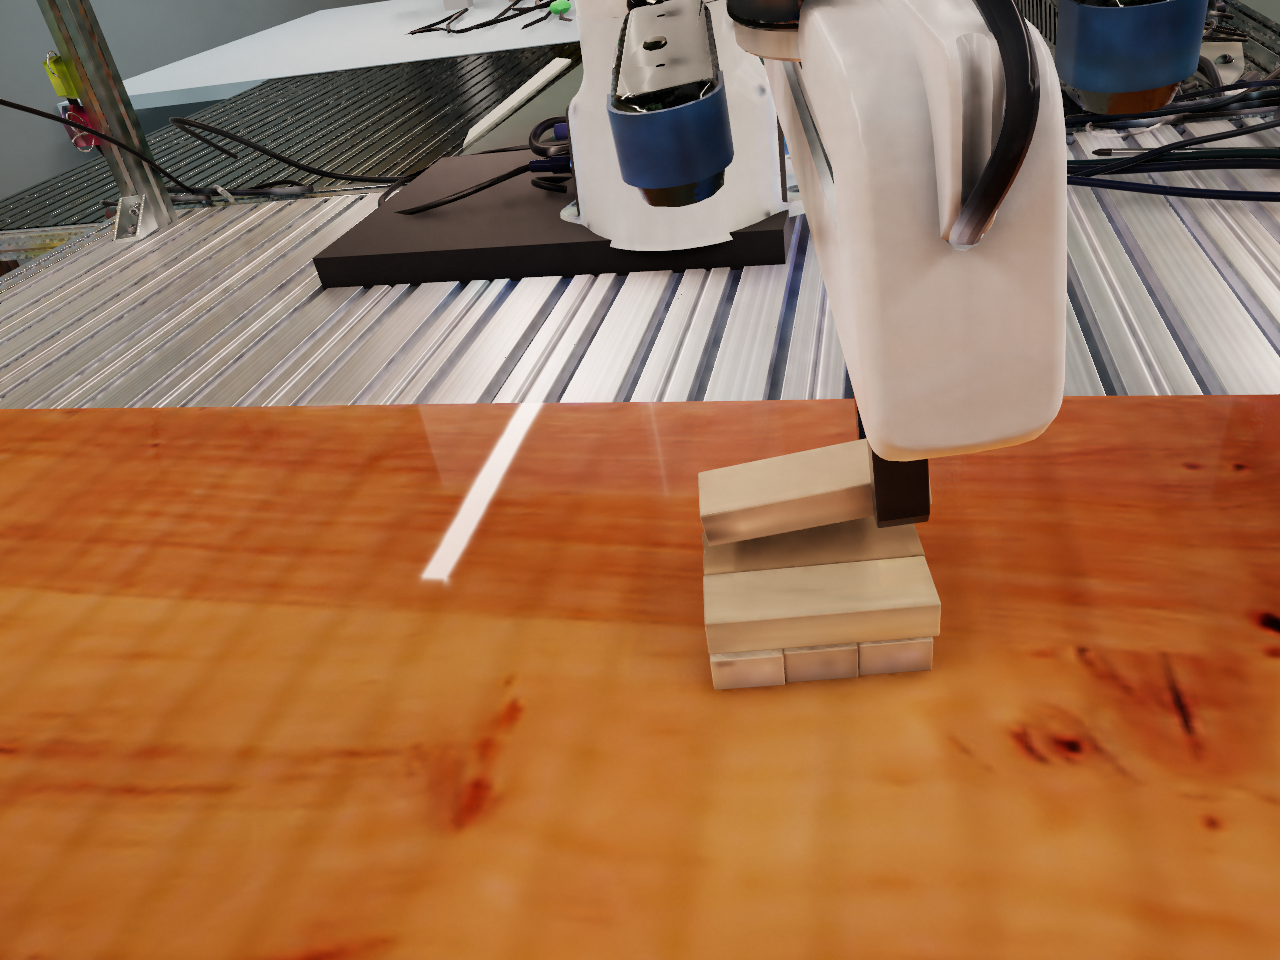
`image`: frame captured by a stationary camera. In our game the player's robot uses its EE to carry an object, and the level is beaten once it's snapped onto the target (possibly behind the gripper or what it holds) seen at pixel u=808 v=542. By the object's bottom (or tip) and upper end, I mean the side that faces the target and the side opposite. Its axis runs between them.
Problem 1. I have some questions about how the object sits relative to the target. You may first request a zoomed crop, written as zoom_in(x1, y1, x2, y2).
zoom_in(580, 230, 1050, 700)
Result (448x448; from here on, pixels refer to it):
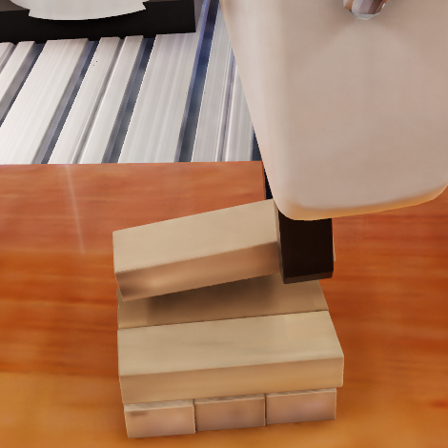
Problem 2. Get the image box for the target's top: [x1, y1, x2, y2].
[115, 267, 330, 328]
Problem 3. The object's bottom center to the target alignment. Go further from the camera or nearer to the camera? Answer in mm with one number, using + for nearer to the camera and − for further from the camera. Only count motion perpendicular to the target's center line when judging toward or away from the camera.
3.4
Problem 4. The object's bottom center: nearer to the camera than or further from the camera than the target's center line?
further
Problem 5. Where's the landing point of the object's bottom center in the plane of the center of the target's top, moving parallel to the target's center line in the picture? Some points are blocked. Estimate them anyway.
[224, 291]
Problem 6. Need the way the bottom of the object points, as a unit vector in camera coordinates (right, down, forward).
[0.27, 0.76, 0.59]
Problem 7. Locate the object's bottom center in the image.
[222, 261]
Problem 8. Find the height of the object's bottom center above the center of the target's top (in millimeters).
14.1 mm
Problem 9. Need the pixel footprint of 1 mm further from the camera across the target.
1.7
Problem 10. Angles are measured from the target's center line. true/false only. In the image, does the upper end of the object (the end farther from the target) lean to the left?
true
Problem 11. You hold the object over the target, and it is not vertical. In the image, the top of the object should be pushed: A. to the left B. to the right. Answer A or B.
B
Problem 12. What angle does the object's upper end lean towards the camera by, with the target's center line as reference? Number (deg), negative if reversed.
4
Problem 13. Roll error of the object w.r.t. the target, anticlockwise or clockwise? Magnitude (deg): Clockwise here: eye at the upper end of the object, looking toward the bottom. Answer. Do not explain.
0 deg
